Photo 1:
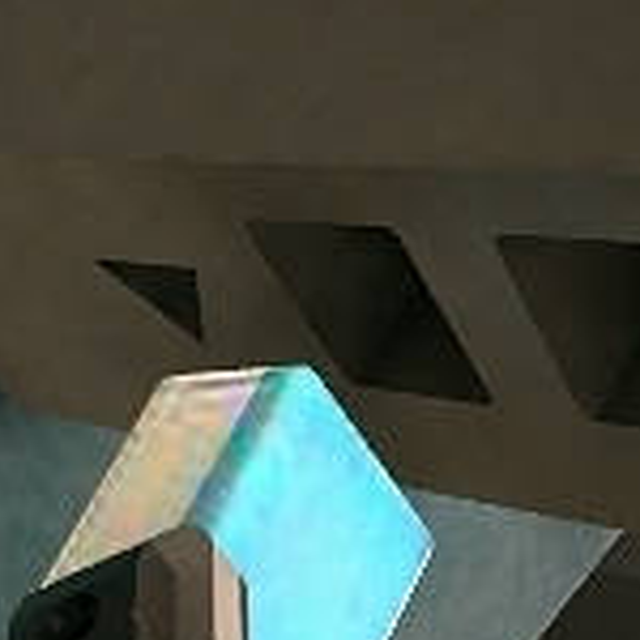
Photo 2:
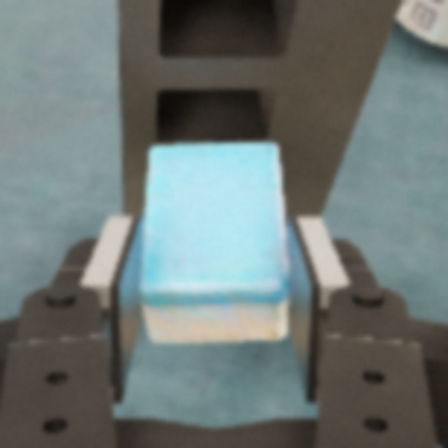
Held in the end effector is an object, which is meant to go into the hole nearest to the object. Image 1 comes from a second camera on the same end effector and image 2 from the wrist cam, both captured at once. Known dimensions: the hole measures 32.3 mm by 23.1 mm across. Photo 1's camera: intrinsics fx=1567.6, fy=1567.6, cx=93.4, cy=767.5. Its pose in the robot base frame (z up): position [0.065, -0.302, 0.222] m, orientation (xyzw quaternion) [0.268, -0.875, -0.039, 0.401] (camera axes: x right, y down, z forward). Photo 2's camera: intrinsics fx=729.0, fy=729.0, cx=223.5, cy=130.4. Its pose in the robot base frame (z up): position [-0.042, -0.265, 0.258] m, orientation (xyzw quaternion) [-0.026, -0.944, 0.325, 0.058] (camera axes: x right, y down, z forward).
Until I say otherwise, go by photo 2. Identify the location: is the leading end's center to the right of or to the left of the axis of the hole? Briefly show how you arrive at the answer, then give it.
Leading end at [215, 171], hole at [214, 116]
Gap along the axis ≈ 21.4 mm
Pushed straight in, it lands at [209, 106]
Its miss has a component of 4.7 px to the left
Scale that way ≈ 3.62 px/mm
Offset = 4.7 / 3.62 = 1.3 mm
Answer: left
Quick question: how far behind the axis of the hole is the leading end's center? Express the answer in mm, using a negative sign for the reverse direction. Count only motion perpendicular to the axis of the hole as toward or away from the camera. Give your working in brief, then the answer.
Photo 2: leading end at [215, 171], hole at [214, 116]
Photo 1: leading end at [303, 455], hole at [369, 314]
Let g be the gap along the axis, d the offset away from photo 2's camera, and s the offset to the right in photo 2
s ≈ -1.3 mm
In photo 2 it looks 13.9 mm out along the axis: 0.78 g + 0.63 d = 13.9
In photo 1 it looks 1.7 mm across the axis (right is positive): -0.63 d + 0.78 s = 1.7
Solving: g = 21.3 mm, d = -4.3 mm
Answer: -4.3
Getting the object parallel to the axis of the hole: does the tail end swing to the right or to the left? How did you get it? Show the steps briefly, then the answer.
Leading end at [215, 171]
30 mm back along its center line: [215, 269]
If it were straight, that would be at [225, 277]
The difference has a component of 8.8 px to the left
At about 4.37 px/mm, that's 8.8 / 4.37 = 2.0 mm
Its tail end leans asin(2.0 / 30) = 4° that way, so its leading end points to the right
Answer: right
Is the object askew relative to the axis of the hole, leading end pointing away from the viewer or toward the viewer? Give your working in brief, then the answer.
If it were straight, the object would be seen about 55° from end-on
It's seen about 48° from end-on
Its tail end leans 55 - 48 = 7° toward the viewer, so its leading end points away from the viewer
Answer: away
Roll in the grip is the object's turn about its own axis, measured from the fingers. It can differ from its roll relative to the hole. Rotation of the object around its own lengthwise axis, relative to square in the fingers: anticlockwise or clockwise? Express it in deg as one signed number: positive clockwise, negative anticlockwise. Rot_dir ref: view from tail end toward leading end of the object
-3
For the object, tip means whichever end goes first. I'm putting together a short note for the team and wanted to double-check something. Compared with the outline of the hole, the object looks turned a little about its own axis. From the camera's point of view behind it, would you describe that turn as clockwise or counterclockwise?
Counterclockwise
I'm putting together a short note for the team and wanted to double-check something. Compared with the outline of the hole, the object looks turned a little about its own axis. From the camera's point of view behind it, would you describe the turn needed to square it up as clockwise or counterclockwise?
Clockwise
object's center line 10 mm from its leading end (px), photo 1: [266, 524]
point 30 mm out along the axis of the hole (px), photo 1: [249, 520]
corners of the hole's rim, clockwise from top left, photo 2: [157, 89], [277, 88], [266, 140], [155, 142]
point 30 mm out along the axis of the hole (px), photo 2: [224, 208]
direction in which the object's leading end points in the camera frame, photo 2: [-0.01, -0.71, 0.71]
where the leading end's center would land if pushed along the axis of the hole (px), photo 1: [390, 306]
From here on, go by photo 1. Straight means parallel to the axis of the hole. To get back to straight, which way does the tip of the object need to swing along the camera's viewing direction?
Toward the camera
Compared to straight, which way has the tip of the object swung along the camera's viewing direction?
Away from the camera
